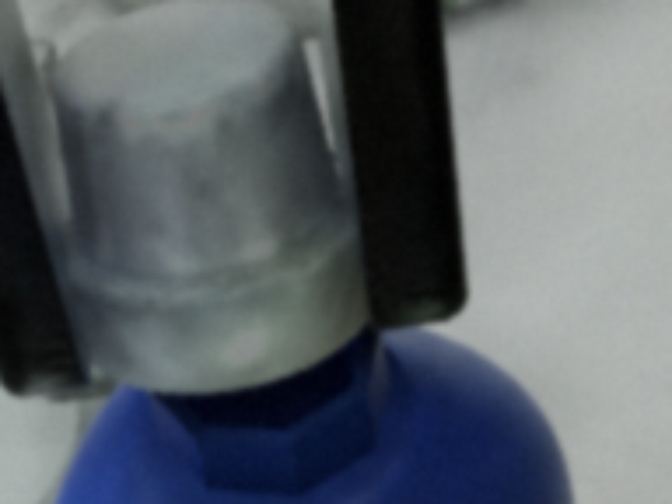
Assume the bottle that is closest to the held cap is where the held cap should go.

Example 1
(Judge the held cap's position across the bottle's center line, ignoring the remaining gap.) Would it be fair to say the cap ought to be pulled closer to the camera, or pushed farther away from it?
pulled
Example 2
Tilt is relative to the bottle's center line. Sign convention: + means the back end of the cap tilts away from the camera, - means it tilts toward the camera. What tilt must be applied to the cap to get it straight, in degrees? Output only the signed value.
-14
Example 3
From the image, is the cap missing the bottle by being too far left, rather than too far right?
Yes
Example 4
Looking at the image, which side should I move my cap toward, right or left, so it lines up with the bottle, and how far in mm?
Right, 1.9 mm
